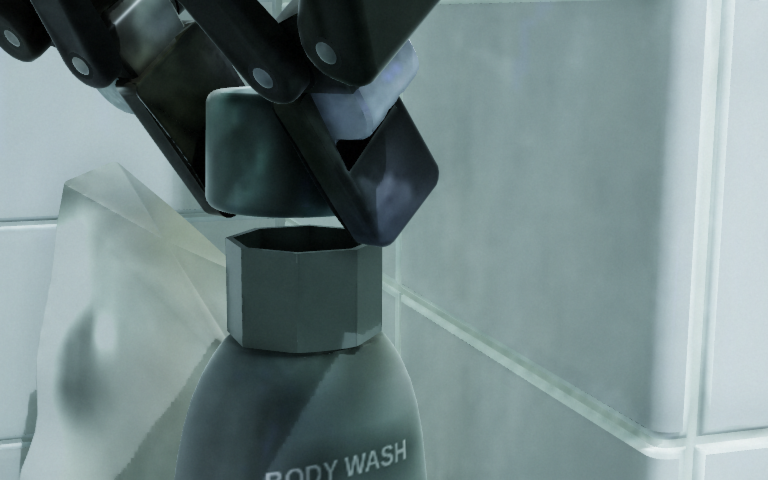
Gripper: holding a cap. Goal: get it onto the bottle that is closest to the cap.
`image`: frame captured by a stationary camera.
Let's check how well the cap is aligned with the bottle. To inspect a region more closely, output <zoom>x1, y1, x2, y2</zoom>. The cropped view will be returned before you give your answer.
<zoom>120, 40, 450, 370</zoom>
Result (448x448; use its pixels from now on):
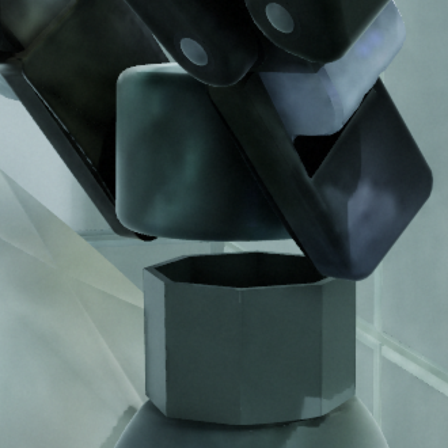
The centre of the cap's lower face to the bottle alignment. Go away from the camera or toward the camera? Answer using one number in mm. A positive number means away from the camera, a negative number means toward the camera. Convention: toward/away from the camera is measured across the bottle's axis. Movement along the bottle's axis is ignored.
1.1
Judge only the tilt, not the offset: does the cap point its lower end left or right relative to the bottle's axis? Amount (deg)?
Left, 1°
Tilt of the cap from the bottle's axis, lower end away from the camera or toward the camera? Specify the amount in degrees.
Toward, 1°
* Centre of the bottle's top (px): [248, 268]
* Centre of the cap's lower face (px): [241, 226]
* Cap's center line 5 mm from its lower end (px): [241, 192]
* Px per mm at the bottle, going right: 6.7
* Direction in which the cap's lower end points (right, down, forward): [-0.02, 0.99, 0.17]
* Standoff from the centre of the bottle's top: 6.6 mm
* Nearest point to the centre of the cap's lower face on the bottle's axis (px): [248, 224]
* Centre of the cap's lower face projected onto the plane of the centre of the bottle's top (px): [241, 269]
